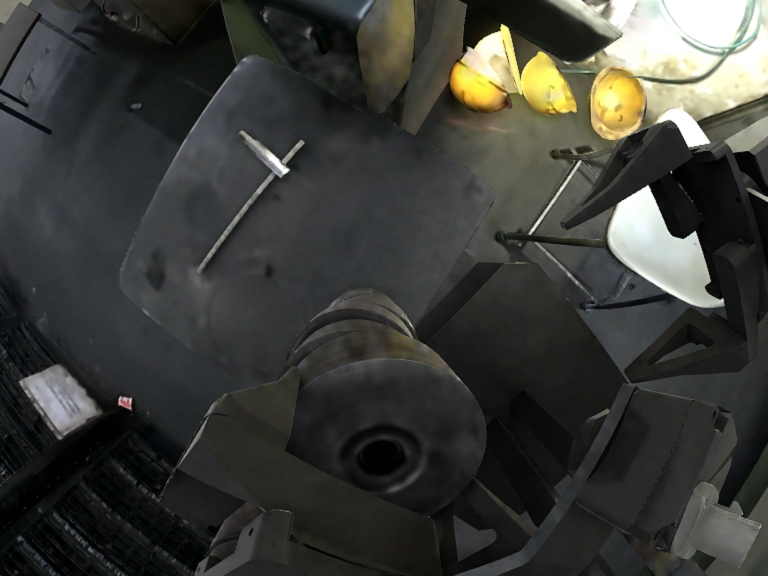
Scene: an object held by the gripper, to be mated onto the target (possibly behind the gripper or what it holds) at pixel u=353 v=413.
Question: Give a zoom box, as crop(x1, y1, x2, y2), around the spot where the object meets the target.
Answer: crop(200, 216, 560, 576)
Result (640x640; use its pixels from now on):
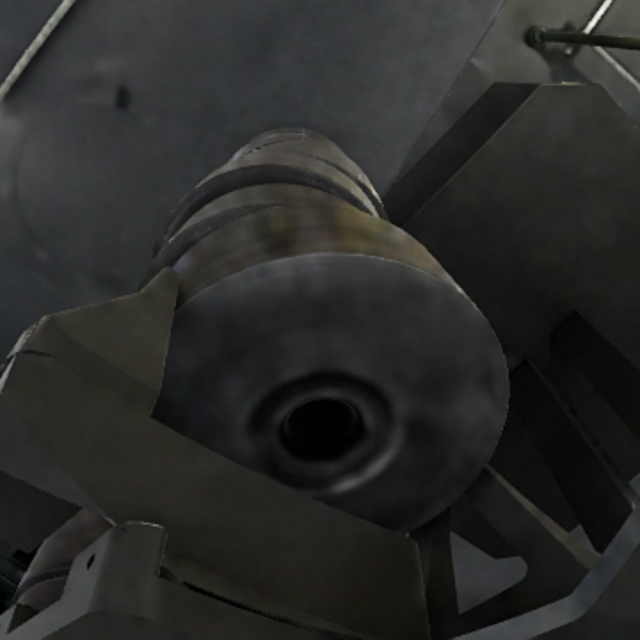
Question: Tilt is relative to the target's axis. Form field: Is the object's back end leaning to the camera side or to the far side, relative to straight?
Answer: The back end leans 3° to the far side.
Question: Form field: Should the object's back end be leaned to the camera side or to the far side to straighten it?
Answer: The back end should be leaned 3° to the camera side.
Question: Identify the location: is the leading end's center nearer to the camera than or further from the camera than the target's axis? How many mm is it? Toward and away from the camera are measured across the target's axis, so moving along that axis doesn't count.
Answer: Nearer, 5.0 mm
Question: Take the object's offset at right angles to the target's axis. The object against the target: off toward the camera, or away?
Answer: toward the camera
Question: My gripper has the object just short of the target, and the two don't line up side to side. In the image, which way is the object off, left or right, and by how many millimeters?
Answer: Right, 10.0 mm
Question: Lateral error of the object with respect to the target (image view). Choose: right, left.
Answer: Right
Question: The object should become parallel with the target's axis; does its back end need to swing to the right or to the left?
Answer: Left
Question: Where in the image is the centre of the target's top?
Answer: (273, 351)
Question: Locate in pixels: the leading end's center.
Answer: (305, 355)
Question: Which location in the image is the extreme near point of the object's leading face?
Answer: (324, 203)
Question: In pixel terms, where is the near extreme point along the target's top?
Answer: (288, 205)
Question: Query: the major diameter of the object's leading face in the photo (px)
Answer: 315 px
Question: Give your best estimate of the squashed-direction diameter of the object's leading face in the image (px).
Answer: 269 px
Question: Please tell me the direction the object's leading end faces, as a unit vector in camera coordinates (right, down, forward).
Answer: [-0.14, -0.15, 0.98]
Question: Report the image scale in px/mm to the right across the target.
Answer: 3.1
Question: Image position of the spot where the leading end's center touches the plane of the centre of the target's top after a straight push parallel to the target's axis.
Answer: (306, 340)
